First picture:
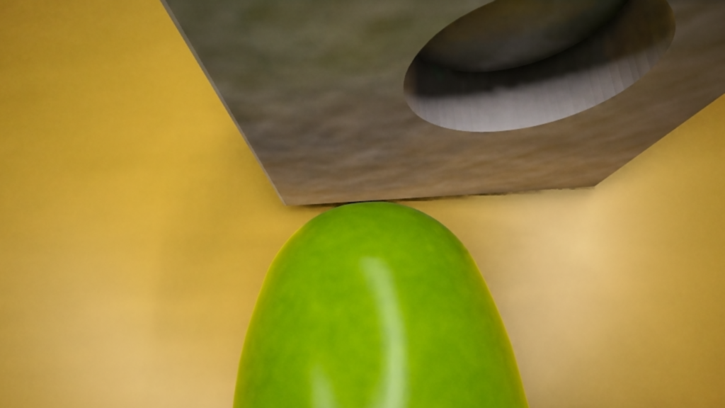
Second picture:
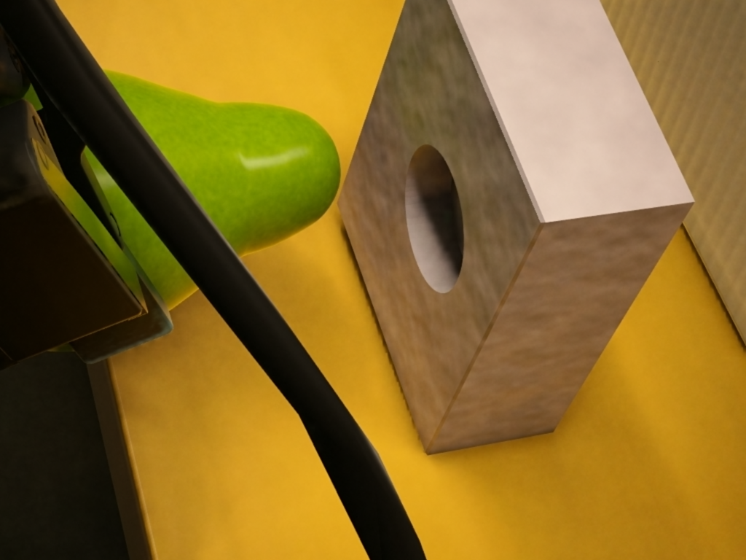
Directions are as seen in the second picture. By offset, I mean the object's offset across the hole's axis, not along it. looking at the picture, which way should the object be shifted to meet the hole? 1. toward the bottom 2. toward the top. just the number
1
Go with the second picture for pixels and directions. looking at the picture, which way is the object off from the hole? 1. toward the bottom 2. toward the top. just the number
2
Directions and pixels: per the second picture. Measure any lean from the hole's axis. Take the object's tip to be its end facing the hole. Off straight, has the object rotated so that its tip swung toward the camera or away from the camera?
Toward the camera
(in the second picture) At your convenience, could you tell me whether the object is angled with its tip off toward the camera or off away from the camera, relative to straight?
Toward
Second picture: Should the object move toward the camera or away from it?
toward
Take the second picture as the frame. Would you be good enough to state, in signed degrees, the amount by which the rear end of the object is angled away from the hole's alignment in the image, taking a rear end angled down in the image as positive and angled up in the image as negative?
+3°
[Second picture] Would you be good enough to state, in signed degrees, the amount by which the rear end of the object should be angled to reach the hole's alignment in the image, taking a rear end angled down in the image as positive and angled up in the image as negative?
-3°
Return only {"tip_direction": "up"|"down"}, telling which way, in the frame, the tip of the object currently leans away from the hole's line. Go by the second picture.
{"tip_direction": "up"}
